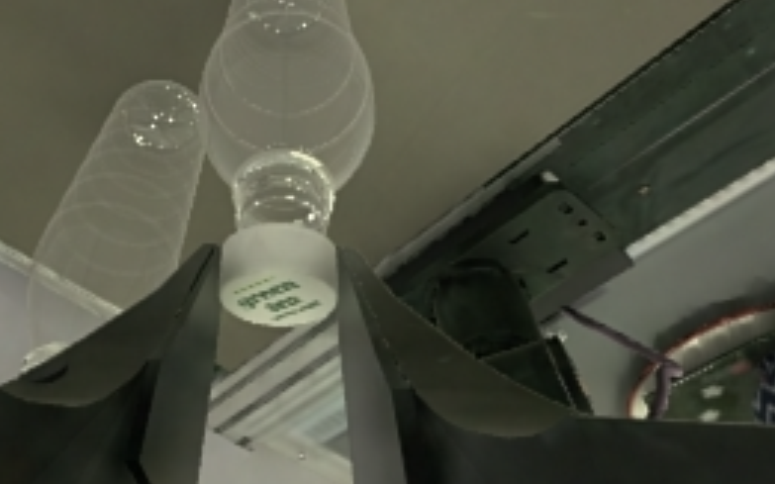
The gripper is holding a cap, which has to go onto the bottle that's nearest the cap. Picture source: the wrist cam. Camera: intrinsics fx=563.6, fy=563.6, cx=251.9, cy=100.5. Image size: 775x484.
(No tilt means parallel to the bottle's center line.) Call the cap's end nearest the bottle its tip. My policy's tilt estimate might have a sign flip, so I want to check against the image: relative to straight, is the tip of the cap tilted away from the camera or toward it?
The tip is tilted toward the camera.

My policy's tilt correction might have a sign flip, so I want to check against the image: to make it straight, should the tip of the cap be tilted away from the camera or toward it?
The tip should be tilted away from the camera.

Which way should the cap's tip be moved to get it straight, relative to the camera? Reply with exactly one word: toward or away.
away

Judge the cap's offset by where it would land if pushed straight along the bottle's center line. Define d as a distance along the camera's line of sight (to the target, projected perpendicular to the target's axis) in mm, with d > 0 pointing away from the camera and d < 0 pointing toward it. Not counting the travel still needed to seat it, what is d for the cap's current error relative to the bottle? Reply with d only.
-2.2

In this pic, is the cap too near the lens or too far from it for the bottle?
Too near
